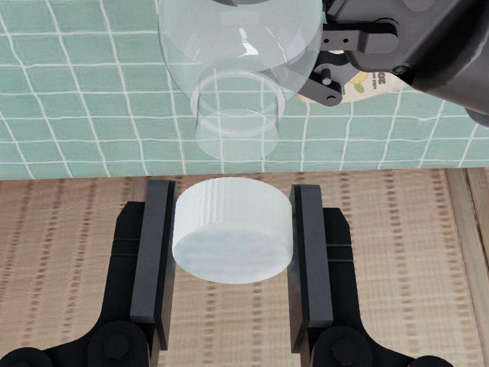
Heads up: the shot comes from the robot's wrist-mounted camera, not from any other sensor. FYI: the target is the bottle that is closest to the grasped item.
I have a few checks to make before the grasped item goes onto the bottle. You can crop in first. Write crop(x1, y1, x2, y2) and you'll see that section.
crop(60, 20, 360, 320)
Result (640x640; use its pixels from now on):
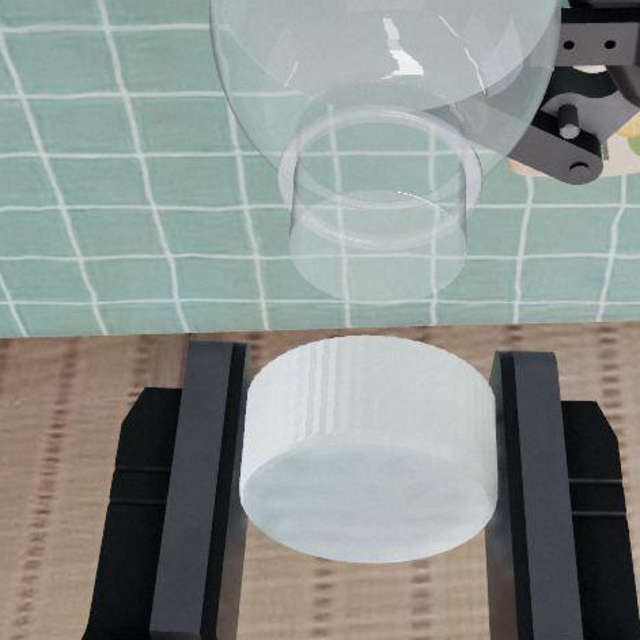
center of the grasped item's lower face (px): (371, 408)
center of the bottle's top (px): (377, 251)
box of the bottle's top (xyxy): [287, 191, 467, 305]
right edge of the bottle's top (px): (467, 254)
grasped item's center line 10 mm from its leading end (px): (369, 479)
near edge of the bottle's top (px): (379, 190)
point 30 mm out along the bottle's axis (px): (373, 427)
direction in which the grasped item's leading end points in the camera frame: [0.02, -0.80, 0.59]
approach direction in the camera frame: [0.01, -0.82, 0.58]
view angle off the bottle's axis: 50°
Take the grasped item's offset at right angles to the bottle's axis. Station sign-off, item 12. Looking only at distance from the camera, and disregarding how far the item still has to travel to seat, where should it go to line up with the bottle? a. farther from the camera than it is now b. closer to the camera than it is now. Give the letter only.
a
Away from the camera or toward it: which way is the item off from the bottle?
toward
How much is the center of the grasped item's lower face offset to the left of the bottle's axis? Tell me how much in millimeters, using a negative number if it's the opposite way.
0.3
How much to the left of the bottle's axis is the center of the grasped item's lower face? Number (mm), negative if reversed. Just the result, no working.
0.3
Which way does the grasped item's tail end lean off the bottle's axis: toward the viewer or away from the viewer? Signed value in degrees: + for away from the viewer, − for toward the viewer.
-1
